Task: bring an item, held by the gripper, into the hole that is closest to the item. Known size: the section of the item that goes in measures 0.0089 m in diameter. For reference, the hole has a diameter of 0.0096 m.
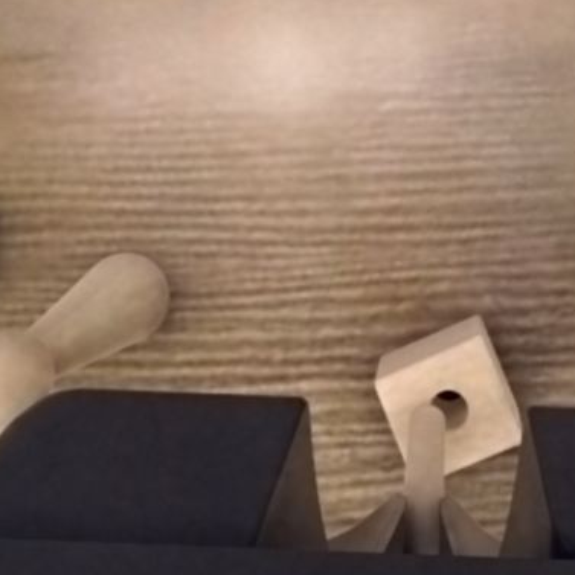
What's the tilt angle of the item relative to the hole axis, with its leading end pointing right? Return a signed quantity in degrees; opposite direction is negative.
0.1
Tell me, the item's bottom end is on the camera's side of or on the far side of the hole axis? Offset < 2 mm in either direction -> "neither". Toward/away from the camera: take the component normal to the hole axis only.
neither
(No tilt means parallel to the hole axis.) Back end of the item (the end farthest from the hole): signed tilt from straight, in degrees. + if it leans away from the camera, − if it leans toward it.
17.9°
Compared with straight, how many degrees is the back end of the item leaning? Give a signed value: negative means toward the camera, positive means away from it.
+17.9°
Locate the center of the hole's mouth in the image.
(448, 411)
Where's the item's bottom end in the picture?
(427, 418)
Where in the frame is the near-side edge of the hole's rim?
(449, 391)
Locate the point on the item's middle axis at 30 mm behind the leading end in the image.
(419, 543)
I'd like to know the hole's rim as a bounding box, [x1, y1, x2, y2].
[429, 391, 468, 430]
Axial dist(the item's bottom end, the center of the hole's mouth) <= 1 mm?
no
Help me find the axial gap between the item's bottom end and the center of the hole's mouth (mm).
5 mm
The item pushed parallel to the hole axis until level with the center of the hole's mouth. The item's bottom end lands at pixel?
(428, 406)
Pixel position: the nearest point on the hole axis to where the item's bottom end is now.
(448, 422)
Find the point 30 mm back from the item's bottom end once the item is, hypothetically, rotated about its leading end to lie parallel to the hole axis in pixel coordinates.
(421, 500)
